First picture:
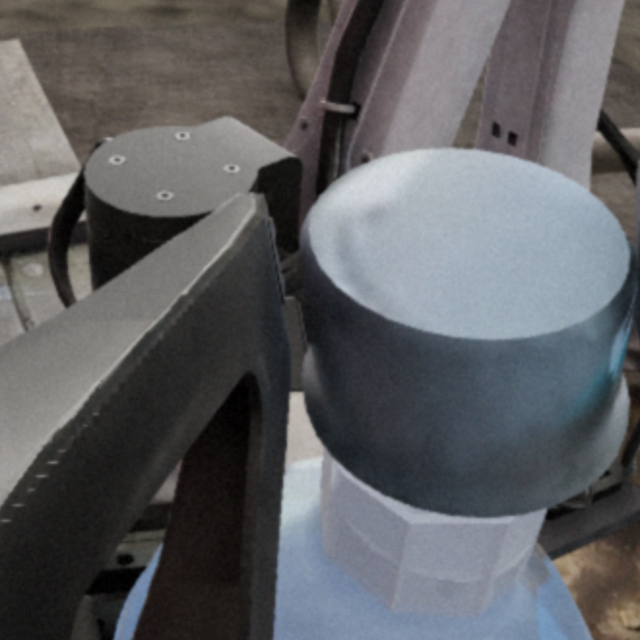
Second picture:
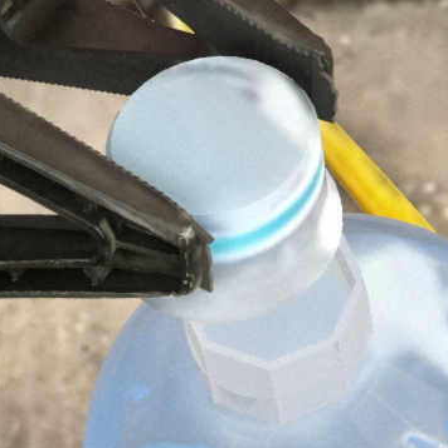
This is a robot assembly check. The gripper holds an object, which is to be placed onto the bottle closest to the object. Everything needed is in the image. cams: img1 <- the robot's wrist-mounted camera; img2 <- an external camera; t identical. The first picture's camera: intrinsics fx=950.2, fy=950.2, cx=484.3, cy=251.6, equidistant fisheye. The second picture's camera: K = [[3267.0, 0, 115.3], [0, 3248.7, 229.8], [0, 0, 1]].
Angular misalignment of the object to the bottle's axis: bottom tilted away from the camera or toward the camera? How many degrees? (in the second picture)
toward, 8 degrees

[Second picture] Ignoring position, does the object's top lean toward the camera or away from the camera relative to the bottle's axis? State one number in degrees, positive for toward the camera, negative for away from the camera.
-8

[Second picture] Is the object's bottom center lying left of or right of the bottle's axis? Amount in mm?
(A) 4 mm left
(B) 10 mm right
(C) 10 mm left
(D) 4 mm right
A

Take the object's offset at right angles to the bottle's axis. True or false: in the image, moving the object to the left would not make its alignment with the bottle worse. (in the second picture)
False

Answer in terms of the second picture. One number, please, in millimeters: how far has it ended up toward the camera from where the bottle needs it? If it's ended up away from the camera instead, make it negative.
-4 mm

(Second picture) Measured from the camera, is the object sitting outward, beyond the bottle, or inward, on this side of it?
Outward
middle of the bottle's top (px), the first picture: (447, 435)
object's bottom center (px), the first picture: (465, 390)
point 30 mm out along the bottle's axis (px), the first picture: (499, 221)
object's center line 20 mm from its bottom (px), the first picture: (483, 237)
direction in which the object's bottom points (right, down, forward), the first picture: [-0.09, 0.79, 0.61]
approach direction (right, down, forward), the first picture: [-0.20, 0.82, 0.53]
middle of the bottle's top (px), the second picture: (268, 285)
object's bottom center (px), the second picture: (227, 228)
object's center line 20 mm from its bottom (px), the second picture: (212, 148)
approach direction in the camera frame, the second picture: [0.12, 0.46, 0.88]
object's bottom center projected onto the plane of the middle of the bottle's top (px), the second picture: (234, 267)
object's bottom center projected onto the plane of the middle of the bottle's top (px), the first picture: (444, 472)

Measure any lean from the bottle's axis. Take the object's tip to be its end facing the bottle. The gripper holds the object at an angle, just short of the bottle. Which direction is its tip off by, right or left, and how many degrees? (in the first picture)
Right, 5 degrees

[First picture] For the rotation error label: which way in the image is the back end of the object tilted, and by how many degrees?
Left, 5°
